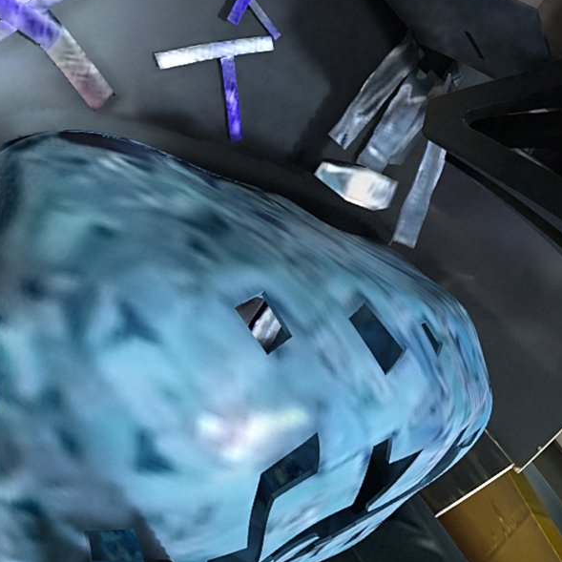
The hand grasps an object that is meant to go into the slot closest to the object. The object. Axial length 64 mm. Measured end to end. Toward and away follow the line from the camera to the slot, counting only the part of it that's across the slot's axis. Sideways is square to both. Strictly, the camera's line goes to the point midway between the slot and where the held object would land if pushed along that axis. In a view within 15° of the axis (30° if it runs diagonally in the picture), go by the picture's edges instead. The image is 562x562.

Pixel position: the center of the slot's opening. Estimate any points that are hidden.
(475, 45)
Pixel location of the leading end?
(456, 85)
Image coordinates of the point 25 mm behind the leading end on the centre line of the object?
(438, 145)
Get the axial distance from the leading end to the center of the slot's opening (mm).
17.7 mm
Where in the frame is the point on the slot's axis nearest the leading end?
(450, 81)
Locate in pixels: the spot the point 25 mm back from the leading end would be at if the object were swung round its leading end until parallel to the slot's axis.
(420, 138)
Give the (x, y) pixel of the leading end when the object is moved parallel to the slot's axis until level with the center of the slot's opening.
(481, 50)
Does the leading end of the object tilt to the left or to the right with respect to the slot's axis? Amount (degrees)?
Left, 14°
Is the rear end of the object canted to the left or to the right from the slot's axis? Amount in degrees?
Right, 14°
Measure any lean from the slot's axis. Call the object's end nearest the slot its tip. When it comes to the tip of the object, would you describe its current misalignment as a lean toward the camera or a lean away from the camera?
Away
